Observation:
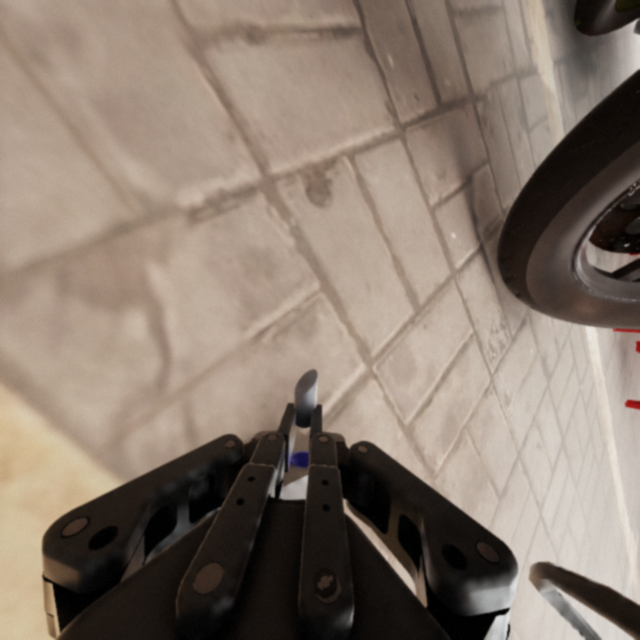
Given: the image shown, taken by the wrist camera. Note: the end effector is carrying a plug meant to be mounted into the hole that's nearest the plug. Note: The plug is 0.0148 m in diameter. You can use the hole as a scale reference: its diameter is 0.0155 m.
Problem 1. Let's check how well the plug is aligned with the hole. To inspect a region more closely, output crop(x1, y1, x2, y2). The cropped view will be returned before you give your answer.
crop(230, 330, 380, 480)
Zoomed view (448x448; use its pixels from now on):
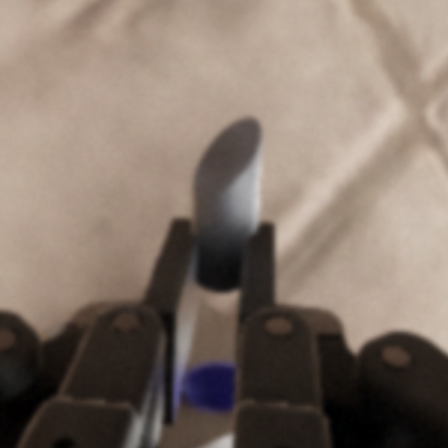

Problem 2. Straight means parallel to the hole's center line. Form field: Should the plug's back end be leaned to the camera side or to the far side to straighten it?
The back end should be leaned 10° to the far side.

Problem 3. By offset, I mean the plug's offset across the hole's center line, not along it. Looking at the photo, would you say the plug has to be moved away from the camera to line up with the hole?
No

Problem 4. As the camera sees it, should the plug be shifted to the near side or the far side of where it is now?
the near side

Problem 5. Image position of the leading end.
(221,277)

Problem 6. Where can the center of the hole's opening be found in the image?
(218,385)

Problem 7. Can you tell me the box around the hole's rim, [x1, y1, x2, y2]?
[183, 365, 253, 408]

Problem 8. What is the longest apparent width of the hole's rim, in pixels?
69 px

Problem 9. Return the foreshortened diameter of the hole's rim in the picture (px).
43 px

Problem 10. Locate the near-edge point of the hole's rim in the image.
(217,408)

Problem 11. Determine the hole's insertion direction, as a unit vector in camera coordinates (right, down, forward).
[-0.05, 1.00, -0.03]

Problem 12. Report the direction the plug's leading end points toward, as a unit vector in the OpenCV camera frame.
[-0.05, 0.99, 0.16]

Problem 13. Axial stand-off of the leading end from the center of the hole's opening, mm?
23.1 mm

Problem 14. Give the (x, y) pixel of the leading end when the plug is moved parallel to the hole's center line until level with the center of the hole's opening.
(216,381)

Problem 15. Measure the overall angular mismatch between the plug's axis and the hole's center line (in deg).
10°
